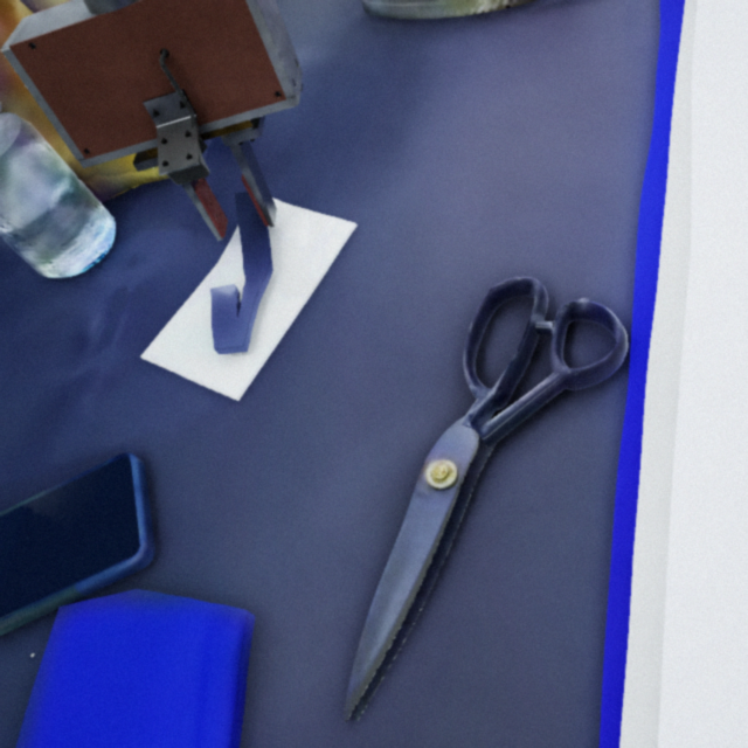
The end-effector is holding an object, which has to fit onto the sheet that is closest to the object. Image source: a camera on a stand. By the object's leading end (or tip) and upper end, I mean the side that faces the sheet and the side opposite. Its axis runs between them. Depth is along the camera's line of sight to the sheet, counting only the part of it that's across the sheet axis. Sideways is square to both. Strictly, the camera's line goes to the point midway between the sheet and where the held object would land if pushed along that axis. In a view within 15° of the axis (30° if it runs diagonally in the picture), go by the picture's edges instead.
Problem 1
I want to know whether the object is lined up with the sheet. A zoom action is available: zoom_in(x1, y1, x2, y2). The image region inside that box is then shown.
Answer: zoom_in(110, 110, 500, 500)
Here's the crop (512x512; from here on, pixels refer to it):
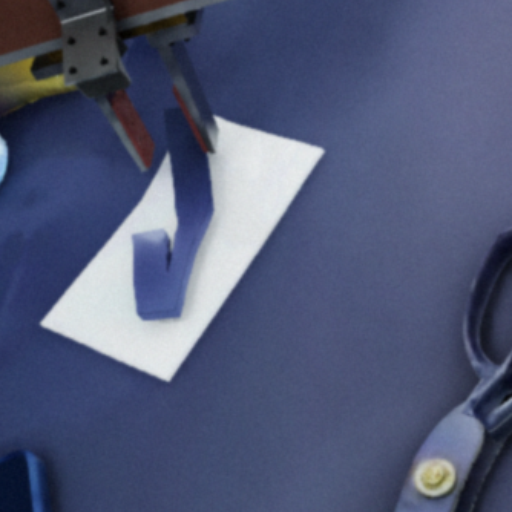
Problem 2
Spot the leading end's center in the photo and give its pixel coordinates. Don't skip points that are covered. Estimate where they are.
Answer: (179, 208)
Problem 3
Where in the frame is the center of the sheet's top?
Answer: (182, 229)
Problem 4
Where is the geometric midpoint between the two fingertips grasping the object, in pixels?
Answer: (180, 149)
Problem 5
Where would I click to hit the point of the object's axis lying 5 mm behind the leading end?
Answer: (175, 202)
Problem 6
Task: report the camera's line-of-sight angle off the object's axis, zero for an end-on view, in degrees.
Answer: 49
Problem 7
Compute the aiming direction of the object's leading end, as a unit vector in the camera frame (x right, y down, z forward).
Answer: [0.28, 0.53, 0.80]
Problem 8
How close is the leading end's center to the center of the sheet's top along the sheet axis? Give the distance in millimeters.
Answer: 7.9 mm
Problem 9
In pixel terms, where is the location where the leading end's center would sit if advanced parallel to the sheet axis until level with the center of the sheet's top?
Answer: (186, 218)
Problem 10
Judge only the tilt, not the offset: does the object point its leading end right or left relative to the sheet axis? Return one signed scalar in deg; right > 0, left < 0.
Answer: -1
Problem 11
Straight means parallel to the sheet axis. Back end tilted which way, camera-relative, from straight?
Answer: Toward the camera.
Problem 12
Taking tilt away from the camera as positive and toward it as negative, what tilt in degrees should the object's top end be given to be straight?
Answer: +3°
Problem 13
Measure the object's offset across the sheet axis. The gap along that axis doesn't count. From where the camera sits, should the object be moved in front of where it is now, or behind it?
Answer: in front
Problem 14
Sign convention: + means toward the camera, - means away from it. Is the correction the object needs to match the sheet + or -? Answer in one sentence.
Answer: The correction is +.
